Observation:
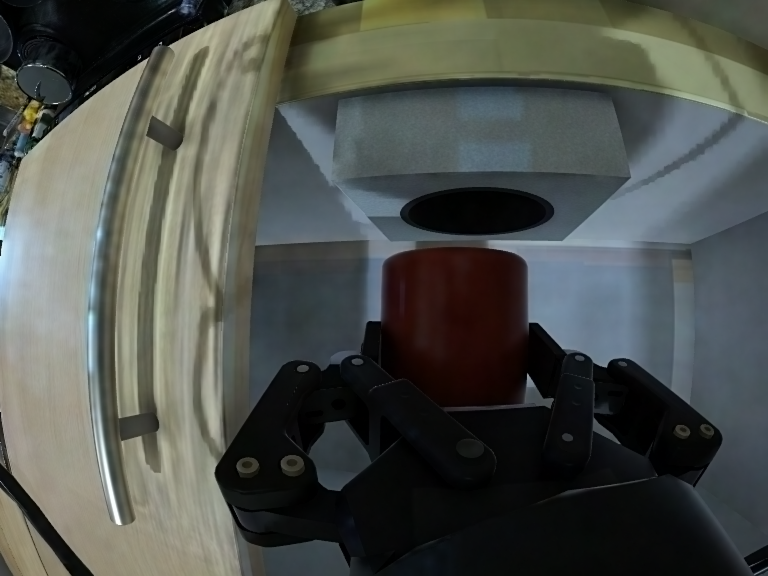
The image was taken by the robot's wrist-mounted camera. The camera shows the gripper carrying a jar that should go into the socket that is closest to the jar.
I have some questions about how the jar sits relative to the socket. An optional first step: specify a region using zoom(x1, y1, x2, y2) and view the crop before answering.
zoom(320, 150, 630, 460)
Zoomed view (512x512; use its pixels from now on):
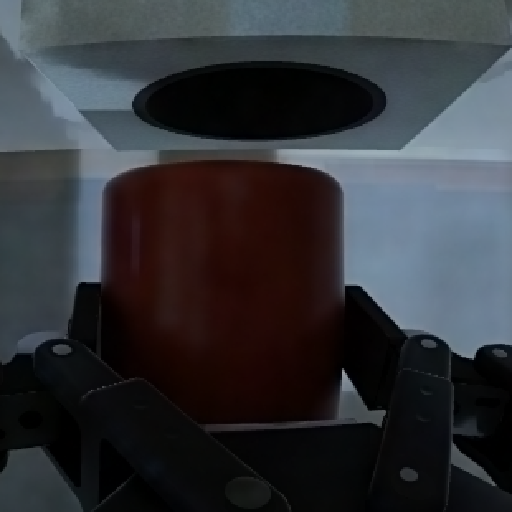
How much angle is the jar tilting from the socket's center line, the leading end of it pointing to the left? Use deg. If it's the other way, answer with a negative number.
0
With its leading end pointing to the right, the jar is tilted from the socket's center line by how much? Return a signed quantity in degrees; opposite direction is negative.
0
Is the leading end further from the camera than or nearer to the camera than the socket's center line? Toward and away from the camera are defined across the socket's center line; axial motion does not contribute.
Nearer
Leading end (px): (222, 181)
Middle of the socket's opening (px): (259, 109)
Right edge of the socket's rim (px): (371, 110)
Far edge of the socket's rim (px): (257, 138)
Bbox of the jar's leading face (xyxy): [107, 156, 336, 198]
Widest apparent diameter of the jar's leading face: 229 px
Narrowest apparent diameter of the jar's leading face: 42 px
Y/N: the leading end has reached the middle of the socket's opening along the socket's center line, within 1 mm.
No
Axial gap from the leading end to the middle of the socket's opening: 24.9 mm
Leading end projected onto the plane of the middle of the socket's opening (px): (221, 102)
